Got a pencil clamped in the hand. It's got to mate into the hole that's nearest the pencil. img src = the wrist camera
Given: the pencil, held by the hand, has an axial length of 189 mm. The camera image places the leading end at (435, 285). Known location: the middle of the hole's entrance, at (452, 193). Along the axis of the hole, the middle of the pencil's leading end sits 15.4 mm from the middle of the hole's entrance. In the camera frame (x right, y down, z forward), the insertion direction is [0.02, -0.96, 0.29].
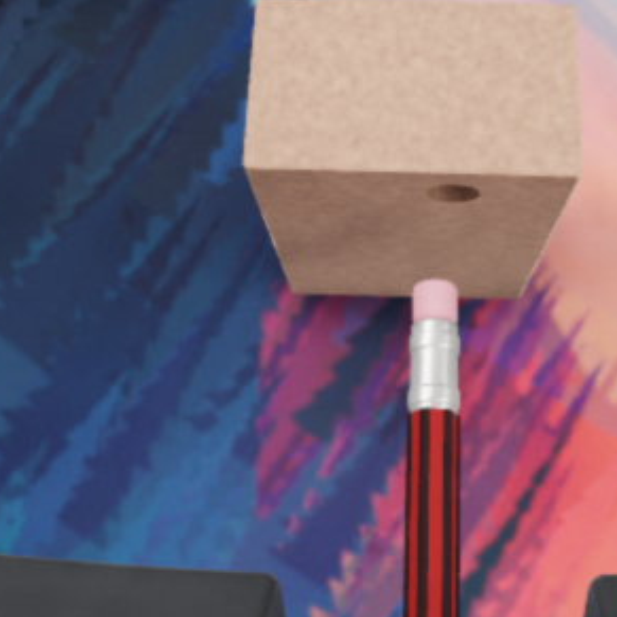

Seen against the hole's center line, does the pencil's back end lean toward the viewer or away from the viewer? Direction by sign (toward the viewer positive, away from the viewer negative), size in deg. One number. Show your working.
If it were straight, the pencil would be seen about 77° from end-on
It's seen about 67° from end-on
Its back end leans 77 - 67 = 10° toward the viewer, so its leading end points away from the viewer
Answer: 10
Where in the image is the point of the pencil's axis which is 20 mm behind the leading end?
(433, 402)
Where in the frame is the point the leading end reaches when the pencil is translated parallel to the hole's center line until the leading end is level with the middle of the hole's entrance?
(436, 196)
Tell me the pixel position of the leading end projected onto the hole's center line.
(451, 283)
